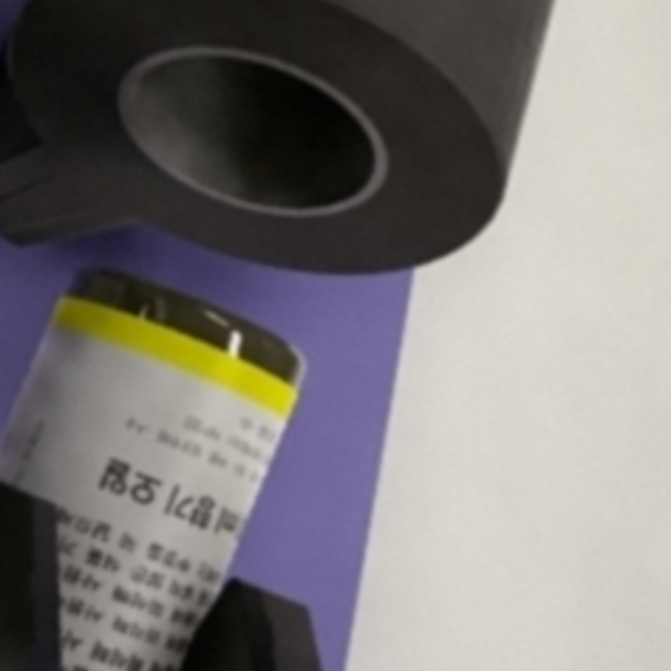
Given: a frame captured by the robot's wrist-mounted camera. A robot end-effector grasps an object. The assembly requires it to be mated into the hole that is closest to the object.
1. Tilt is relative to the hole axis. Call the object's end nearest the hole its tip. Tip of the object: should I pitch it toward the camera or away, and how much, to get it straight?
Away, 20°

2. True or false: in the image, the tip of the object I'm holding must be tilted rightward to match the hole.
False

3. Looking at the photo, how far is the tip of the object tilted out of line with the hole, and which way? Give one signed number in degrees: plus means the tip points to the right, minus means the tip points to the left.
3°
